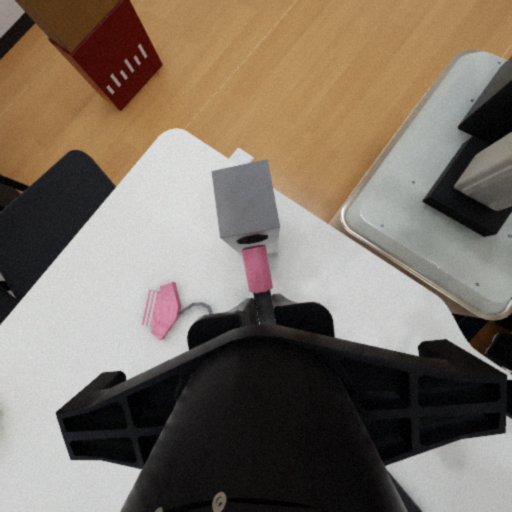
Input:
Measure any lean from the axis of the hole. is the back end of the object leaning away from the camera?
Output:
yes
